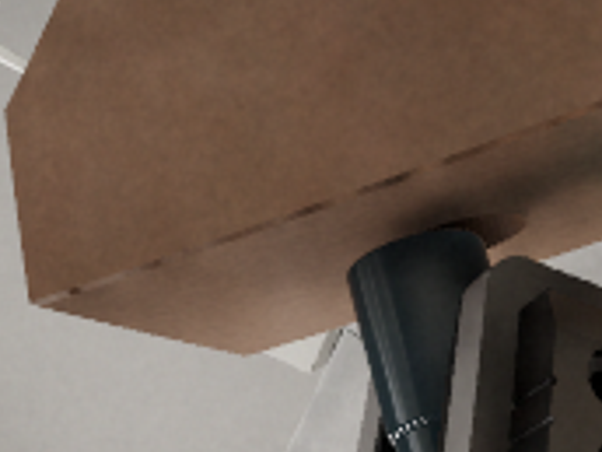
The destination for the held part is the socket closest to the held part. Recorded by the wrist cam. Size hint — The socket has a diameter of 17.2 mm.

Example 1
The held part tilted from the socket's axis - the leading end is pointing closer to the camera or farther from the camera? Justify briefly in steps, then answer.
If it were straight, the held part would be seen about 75° from end-on
It's seen about 69° from end-on
Its back end leans 75 - 69 = 6° closer to the camera, so its leading end points farther from the camera
Answer: farther
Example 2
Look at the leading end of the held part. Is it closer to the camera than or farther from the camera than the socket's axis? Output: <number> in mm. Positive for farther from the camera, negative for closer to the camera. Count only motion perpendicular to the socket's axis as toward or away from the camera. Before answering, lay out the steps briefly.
Leading end at [414, 260], socket at [458, 240]
Gap along the axis ≈ 3.1 mm
Pushed straight in, it lands at [408, 234]
Its miss has a component of 18.8 px closer to the camera
Scale that way ≈ 2.29 px/mm
Offset = 18.8 / 2.29 = 8.2 mm
Answer: -8.2
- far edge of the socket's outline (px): [461, 257]
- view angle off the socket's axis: 75°
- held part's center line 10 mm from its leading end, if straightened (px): [437, 345]
